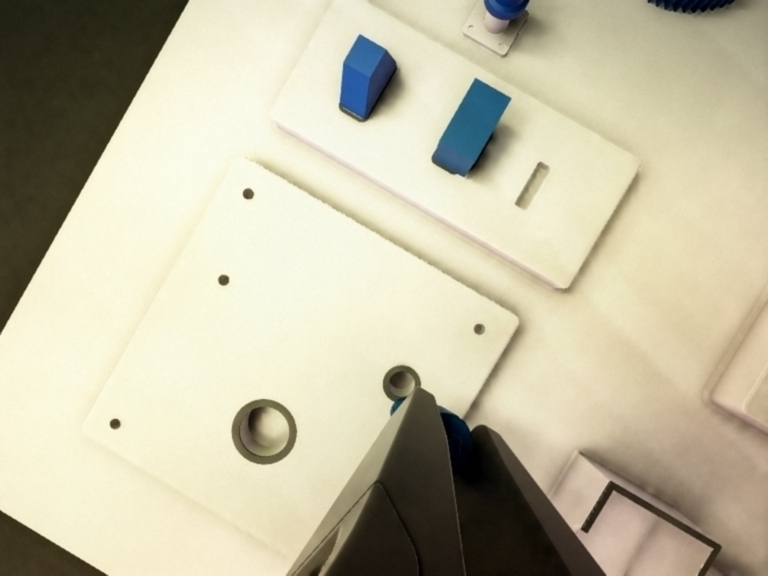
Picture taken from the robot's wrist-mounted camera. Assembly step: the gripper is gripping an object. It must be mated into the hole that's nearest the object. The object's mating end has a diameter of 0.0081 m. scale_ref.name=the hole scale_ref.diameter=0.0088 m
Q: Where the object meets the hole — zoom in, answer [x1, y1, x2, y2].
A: [370, 360, 470, 460]
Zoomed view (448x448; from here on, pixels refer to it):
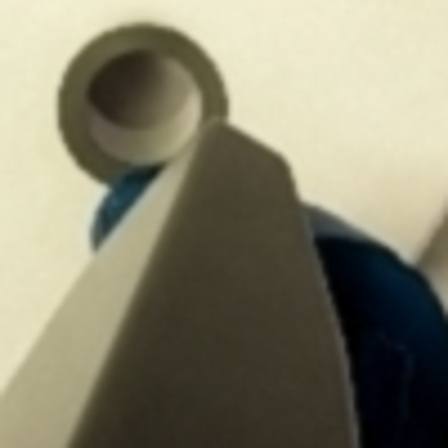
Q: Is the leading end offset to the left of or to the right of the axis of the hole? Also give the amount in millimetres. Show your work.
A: Leading end at (154, 234), hole at (142, 109)
Gap along the axis ≈ 26.2 mm
Pushed straight in, it lands at (141, 112)
Its miss has a component of 1.0 px to the left
Scale that way ≈ 13.36 px/mm
Offset = 1.0 / 13.36 = 0.1 mm
Final answer: Left, 0.1 mm
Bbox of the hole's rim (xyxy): [83, 50, 201, 167]
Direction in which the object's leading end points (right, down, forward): [-0.20, 0.10, 0.97]
